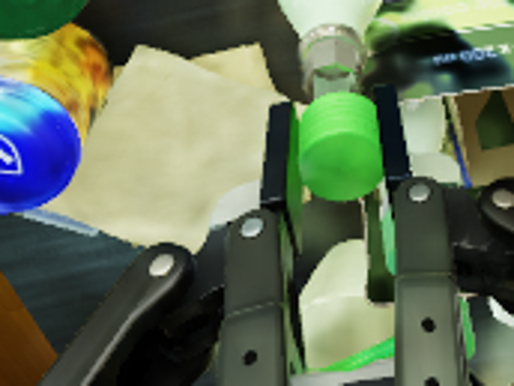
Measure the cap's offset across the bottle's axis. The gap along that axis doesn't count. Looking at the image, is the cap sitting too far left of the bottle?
No

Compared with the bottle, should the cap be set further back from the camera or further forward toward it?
Further back

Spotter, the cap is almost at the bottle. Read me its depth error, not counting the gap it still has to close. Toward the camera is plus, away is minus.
+2 mm

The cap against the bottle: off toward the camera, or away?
toward the camera
